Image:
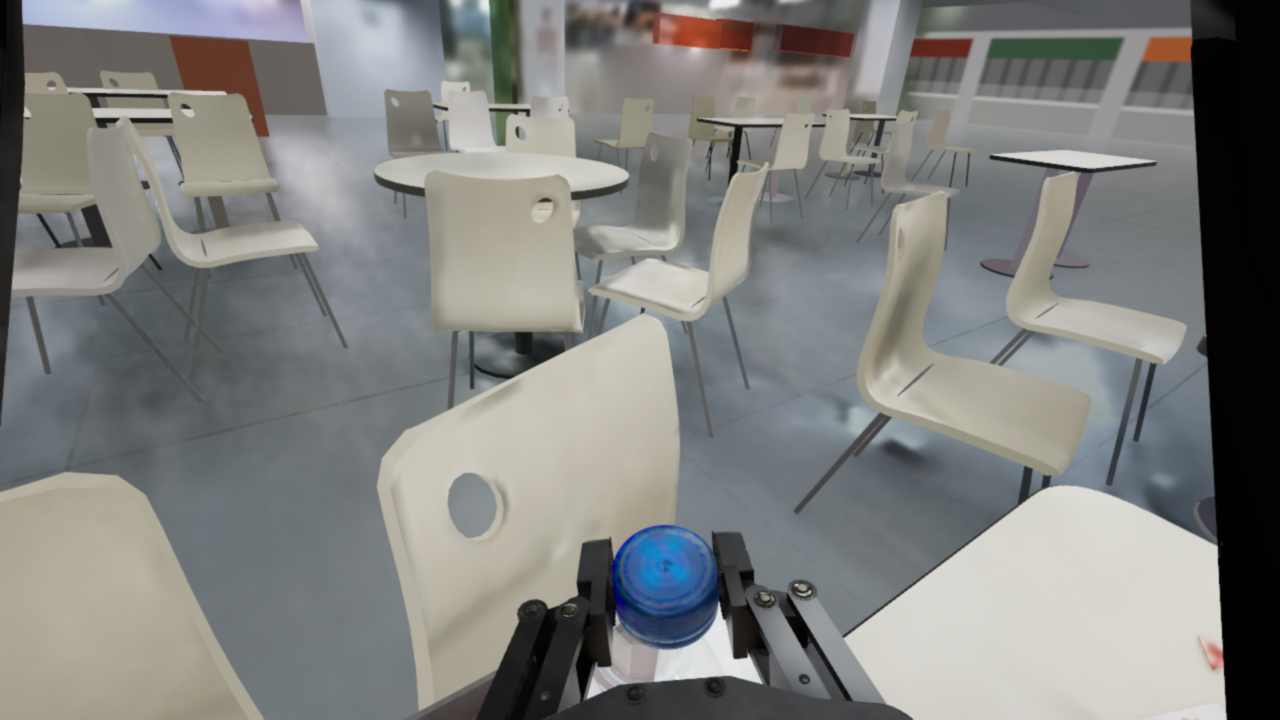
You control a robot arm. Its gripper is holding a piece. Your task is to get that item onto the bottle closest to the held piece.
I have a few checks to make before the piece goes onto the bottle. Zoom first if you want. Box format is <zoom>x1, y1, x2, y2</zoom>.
<zoom>580, 510, 790, 720</zoom>
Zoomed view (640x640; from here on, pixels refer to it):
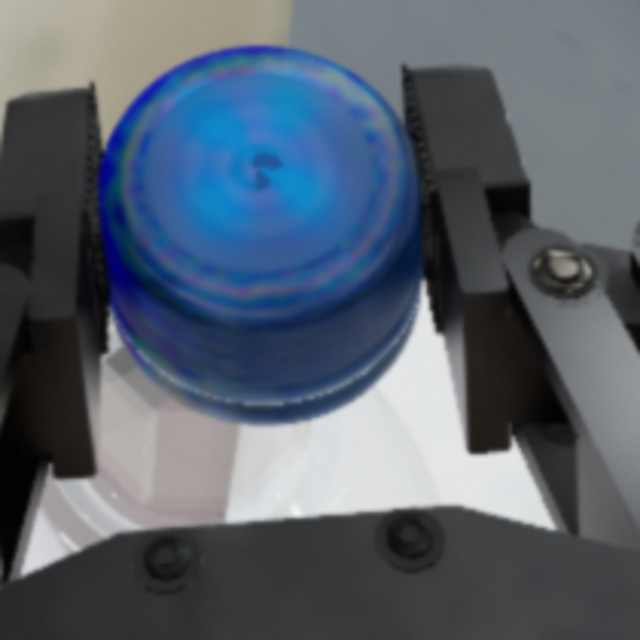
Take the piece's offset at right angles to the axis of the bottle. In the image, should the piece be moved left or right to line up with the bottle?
Left
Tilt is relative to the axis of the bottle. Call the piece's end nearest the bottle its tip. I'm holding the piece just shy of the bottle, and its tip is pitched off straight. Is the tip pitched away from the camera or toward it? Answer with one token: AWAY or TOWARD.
AWAY
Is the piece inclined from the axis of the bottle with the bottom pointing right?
yes
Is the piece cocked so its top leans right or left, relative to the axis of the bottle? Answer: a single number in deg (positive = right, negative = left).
-5.6
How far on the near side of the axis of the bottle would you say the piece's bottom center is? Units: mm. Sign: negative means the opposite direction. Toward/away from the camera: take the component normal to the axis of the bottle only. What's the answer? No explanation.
+3
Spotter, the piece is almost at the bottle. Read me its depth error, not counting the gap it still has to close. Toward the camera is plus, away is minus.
+3 mm
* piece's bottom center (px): (263, 274)
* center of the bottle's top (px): (199, 317)
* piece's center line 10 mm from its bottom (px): (260, 213)
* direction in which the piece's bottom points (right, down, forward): [0.06, 0.83, 0.56]
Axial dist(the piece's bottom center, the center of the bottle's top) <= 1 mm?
no
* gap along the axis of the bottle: 11 mm
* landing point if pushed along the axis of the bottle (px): (256, 345)
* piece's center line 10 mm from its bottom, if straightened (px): (271, 204)
